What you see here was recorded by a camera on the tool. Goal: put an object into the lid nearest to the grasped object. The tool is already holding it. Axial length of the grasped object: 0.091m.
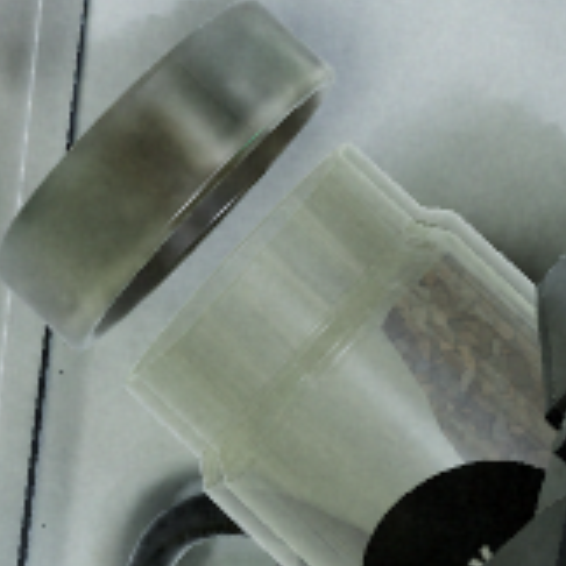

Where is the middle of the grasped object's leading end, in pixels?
(239, 260)
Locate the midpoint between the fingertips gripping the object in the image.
(487, 442)
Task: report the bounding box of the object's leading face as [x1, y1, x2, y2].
[122, 140, 348, 386]
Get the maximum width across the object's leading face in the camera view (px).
332 px
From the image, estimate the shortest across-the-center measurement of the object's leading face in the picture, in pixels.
23 px
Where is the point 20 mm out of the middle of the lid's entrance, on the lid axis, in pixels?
(337, 325)
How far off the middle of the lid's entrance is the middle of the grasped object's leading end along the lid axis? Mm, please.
6.2 mm
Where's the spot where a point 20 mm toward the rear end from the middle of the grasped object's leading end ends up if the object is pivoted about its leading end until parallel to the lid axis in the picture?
(363, 374)
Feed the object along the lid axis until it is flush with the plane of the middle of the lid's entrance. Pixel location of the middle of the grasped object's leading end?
(201, 225)
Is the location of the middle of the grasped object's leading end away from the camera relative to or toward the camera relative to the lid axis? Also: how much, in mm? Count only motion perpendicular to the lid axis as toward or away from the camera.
Hard to tell from this view: probably between 11.0 mm toward and 10.0 mm away. I'd look again from closer, or from another side.
